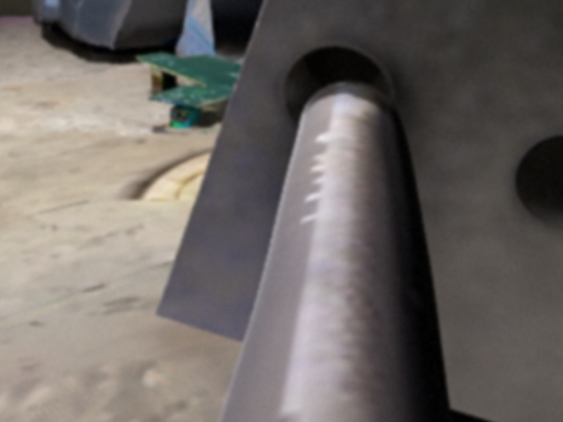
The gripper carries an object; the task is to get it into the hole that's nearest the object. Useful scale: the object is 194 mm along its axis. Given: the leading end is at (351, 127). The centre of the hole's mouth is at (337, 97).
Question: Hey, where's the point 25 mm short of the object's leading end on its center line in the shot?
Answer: (350, 191)
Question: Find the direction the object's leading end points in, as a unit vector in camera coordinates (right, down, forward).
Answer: [-0.03, -0.29, 0.96]
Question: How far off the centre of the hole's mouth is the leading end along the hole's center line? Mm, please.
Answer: Can't tell exactly from nearly end-on: probably 0 to 3 mm. A look from the side would settle it.
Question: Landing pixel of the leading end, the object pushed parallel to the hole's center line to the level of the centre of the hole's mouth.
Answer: (351, 125)
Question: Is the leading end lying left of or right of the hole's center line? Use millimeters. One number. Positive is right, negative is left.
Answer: 3.1
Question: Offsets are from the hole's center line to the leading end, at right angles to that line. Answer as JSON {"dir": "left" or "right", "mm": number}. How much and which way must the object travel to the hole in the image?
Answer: {"dir": "left", "mm": 3.1}
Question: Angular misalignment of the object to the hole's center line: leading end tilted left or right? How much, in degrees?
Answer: 0.9° left
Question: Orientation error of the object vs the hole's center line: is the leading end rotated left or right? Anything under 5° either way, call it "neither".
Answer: neither
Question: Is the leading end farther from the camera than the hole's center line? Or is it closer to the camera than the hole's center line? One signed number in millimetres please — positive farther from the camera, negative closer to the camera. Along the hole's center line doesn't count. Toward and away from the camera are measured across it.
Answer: 5.1
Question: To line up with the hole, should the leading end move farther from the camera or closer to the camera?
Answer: closer
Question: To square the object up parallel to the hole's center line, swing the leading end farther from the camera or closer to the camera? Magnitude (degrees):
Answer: 3.6° farther
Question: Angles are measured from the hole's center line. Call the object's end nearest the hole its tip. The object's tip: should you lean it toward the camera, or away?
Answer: away
